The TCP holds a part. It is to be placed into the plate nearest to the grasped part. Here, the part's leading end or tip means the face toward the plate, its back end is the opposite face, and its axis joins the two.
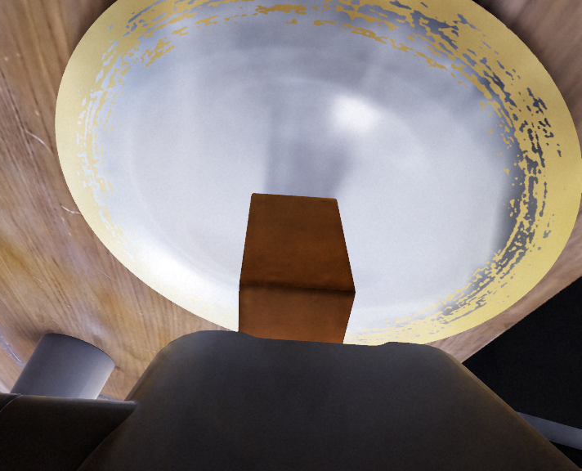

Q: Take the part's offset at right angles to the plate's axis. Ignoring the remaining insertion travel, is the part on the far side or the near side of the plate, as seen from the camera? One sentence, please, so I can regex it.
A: It is on the near side.

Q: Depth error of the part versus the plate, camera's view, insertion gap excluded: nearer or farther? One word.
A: nearer

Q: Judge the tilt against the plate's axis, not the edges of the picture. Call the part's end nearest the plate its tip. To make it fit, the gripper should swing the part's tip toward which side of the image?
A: Right

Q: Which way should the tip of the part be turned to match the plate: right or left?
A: Right

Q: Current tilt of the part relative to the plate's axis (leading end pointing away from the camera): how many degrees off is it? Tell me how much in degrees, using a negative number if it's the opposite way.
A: 13.4

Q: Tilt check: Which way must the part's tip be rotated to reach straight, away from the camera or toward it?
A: The tip must be rotated 13.4° toward the camera.
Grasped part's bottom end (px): (284, 286)
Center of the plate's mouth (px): (288, 233)
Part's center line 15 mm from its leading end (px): (284, 309)
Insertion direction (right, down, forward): [0.22, -0.73, 0.65]
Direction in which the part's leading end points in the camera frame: [0.04, -0.59, 0.81]

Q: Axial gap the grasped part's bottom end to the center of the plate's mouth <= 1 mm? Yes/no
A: No
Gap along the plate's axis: 38.4 mm
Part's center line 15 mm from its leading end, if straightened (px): (277, 313)
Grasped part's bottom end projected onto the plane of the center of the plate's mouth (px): (298, 227)
